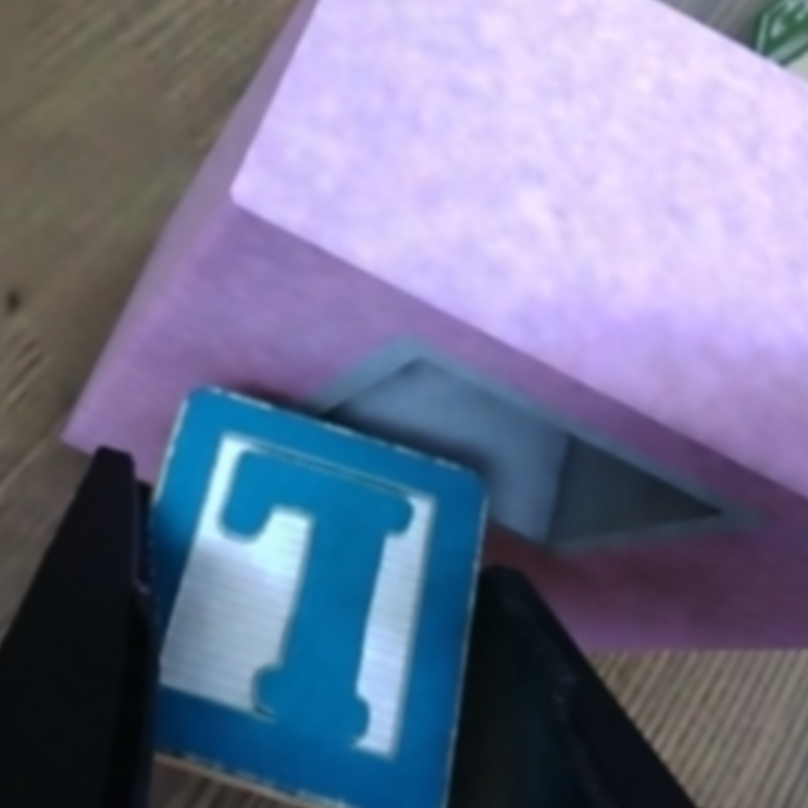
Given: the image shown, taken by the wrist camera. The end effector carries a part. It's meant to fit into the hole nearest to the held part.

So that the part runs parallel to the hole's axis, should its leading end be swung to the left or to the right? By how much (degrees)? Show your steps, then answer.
Leading end at (309, 463)
30 mm back along its center line: (236, 778)
If it were straight, that would be at (201, 764)
The difference has a component of 37.8 px to the right
At about 10.95 px/mm, that's 37.8 / 10.95 = 3.5 mm
Its rear end leans asin(3.5 / 30) = 7° that way, so its leading end points to the left
Final answer: Right, 7°

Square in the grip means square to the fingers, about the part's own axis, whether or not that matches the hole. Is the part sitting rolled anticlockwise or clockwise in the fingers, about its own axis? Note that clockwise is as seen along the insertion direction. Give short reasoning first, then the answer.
Across its leading end, its midline runs from (178, 421) to (440, 505)
Square in the fingers, that would run from (181, 416) to (434, 508)
So it's rolled about 7° anticlockwise
Final answer: Anticlockwise

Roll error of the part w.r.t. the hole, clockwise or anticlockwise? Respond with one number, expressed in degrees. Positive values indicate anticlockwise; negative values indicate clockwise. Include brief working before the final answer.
Across its leading end, its midline runs from (178, 421) to (440, 505)
Matched to the hole, that would run from (181, 416) to (433, 508)
So it's rolled about 8° anticlockwise
Final answer: 8

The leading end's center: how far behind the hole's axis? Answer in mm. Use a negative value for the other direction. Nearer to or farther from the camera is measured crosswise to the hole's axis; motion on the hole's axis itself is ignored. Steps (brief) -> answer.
Leading end at (309, 463), hole at (490, 463)
Gap along the axis ≈ 4.6 mm
Pushed straight in, it lands at (323, 423)
Its miss has a component of 21.3 px away from the viewer
Scale that way ≈ 3.12 px/mm
Offset = 21.3 / 3.12 = 6.8 mm
Final answer: 6.8

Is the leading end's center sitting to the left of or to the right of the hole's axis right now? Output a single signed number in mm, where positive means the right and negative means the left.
-17.6

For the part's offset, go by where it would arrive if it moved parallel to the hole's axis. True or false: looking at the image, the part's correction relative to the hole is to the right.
True

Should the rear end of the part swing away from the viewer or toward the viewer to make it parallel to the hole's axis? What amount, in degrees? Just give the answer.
0°

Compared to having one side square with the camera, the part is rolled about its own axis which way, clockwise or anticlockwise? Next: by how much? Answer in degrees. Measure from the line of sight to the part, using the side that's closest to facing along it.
Clockwise, 8°
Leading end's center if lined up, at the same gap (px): (479, 507)
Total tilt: 7°
